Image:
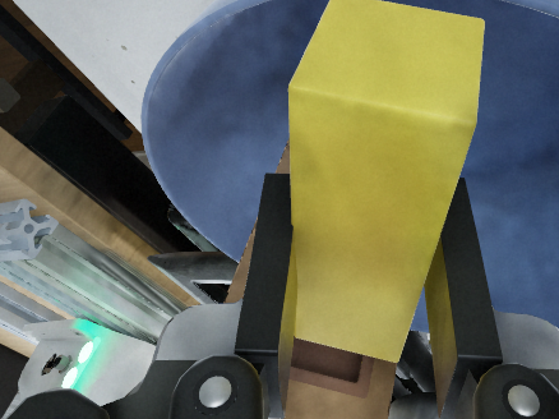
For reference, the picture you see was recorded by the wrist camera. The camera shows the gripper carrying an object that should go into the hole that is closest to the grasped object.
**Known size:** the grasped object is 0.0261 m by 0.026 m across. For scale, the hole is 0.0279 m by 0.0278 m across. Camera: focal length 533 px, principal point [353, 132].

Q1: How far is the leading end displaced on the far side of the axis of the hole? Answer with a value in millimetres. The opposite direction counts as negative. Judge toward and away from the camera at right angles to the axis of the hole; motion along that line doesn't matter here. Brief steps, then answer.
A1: Leading end at [356, 302], hole at [318, 317]
Gap along the axis ≈ 9.7 mm
Pushed straight in, it lands at [354, 316]
Its miss has a component of 4.1 px farther from the camera
Scale that way ≈ 3.65 px/mm
Offset = 4.1 / 3.65 = 1.1 mm
=> +1.1

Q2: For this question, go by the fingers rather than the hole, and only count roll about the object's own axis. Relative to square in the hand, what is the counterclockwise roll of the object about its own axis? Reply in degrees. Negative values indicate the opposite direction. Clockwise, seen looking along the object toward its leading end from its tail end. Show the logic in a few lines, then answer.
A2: Across its leading end, its midline runs from [308, 290] to [406, 314]
Square in the fingers, that would run from [306, 300] to [406, 304]
So it's rolled about 12° clockwise
=> -12

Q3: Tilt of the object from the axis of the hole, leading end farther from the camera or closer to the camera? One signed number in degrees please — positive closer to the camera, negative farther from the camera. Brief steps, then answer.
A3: If it were straight, the object would be seen about 23° from end-on
It's seen about 27° from end-on
Its tail end leans 27 - 23 = 4° farther from the camera, so its leading end points closer to the camera
=> +4
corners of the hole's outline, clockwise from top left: [284, 259], [378, 281], [357, 383], [251, 356]
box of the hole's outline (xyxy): [251, 259, 378, 383]
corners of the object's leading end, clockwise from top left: [321, 248], [413, 269], [398, 364], [293, 338]
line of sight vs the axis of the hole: 21°
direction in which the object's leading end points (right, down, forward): [-0.07, 0.70, 0.71]
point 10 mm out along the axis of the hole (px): [318, 302]
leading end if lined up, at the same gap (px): [318, 303]
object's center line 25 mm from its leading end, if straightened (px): [363, 257]
